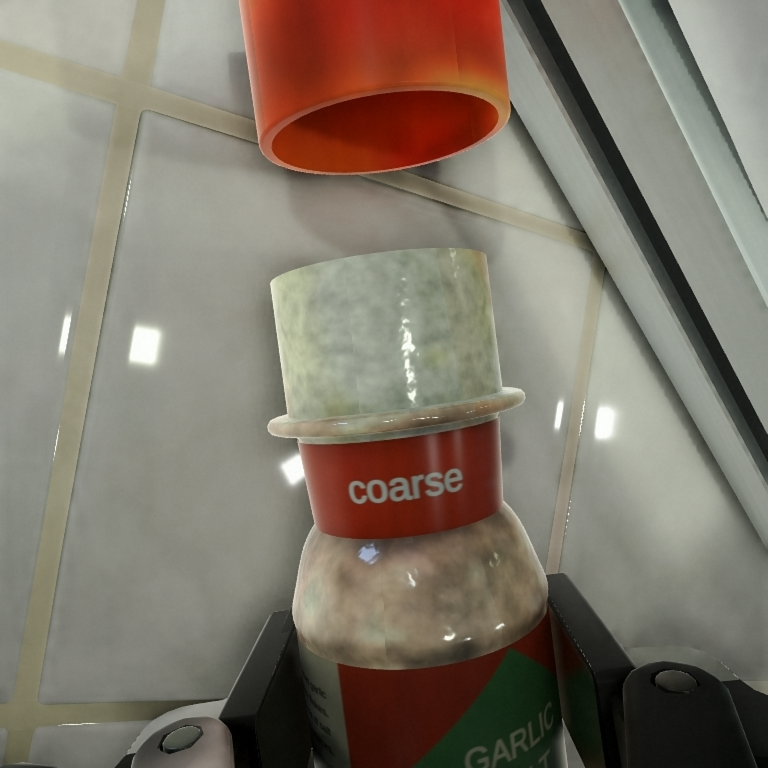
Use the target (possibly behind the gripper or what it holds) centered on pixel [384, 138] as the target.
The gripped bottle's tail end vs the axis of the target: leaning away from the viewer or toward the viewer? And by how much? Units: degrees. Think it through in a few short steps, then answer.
If it were straight, the gripped bottle would be seen about 84° from end-on
It's seen about 81° from end-on
Its tail end leans 84 - 81 = 3° toward the viewer, so its leading end points away from the viewer
So: 3° toward

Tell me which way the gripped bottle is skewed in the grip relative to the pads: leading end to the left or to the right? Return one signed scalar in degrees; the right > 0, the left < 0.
+1

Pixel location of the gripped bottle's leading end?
(378, 272)

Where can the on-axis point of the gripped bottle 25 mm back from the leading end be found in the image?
(396, 413)

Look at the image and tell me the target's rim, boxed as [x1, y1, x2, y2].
[271, 89, 498, 172]

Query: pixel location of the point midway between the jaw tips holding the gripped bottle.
(424, 636)

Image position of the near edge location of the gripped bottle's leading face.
(373, 252)

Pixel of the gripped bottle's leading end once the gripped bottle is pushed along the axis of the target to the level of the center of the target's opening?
(361, 142)
